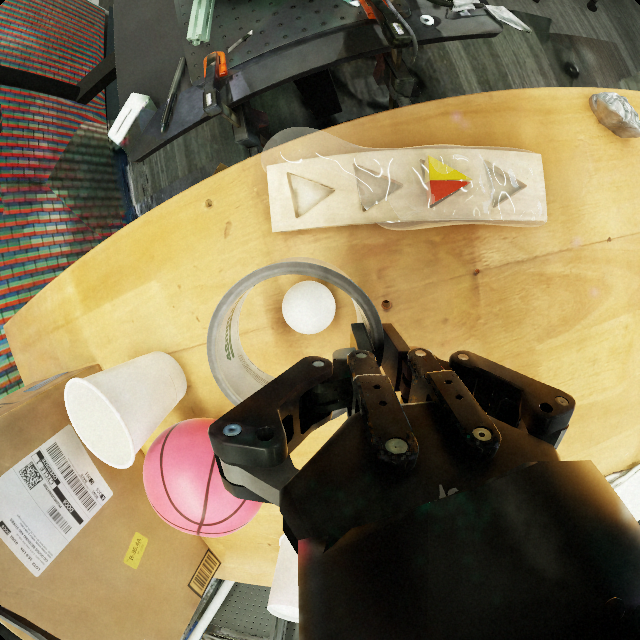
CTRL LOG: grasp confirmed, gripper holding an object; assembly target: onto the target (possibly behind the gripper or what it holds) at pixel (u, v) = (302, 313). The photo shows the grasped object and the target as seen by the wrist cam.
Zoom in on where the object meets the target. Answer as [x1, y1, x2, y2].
[190, 210, 430, 450]
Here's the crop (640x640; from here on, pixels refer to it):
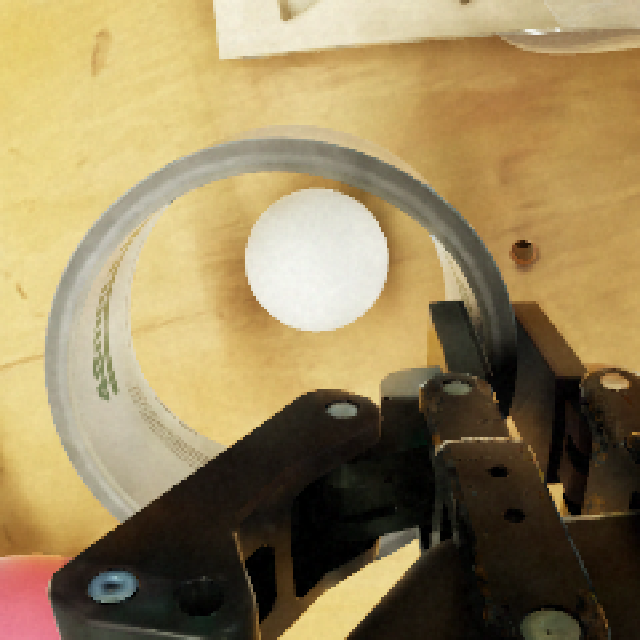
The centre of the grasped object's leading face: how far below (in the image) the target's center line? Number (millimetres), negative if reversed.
5
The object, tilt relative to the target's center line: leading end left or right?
Left
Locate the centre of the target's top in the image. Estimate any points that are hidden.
(300, 276)
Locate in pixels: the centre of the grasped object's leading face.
(283, 309)
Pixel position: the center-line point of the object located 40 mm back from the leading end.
(273, 362)
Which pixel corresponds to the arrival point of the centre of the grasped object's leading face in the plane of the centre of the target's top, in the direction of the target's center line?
(298, 293)
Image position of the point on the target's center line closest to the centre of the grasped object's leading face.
(286, 291)
